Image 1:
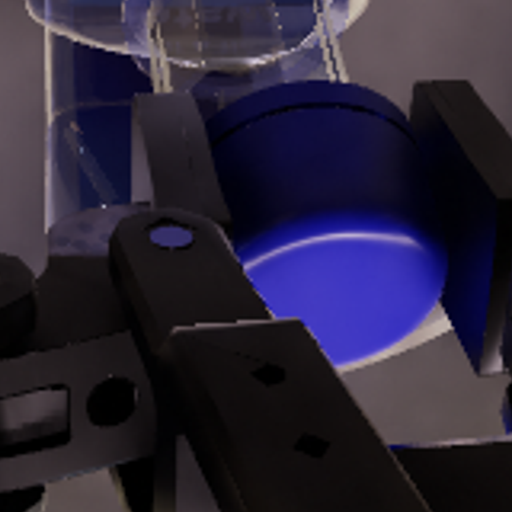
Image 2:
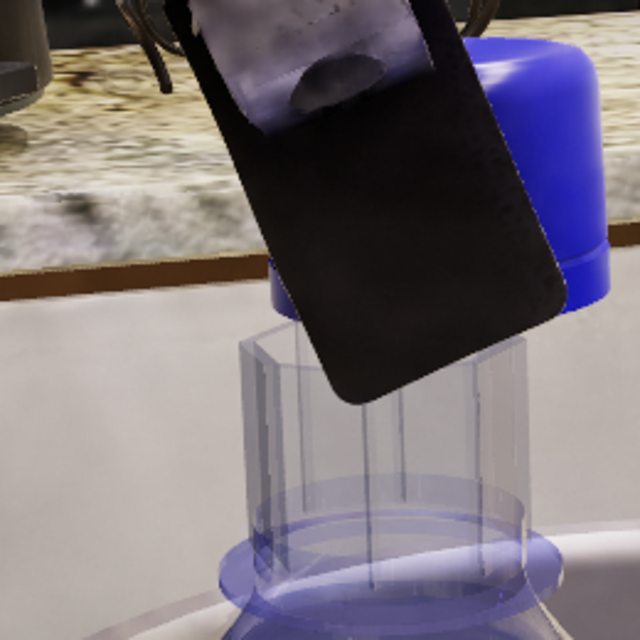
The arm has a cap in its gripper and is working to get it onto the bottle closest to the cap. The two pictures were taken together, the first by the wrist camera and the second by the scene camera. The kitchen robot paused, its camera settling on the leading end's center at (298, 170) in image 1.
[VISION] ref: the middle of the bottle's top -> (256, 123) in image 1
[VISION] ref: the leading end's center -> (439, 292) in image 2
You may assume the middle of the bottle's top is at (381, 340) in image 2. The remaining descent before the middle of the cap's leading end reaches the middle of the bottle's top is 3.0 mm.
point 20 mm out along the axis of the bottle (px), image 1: (278, 242)
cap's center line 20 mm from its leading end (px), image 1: (323, 289)
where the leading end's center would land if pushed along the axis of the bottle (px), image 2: (440, 323)
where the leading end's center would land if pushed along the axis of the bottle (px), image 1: (295, 154)
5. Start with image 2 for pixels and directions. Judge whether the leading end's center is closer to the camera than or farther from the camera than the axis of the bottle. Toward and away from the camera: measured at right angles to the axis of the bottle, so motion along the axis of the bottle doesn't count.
farther
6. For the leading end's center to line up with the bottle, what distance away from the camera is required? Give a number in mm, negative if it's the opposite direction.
-6.1
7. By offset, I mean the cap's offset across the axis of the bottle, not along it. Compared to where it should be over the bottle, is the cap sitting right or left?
right
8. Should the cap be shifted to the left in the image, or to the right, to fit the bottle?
It should be shifted to the left.
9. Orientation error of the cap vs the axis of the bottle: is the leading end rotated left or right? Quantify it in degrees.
right, 1 degree
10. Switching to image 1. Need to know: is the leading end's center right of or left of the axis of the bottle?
right
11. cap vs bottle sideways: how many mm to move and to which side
4.1 mm, left
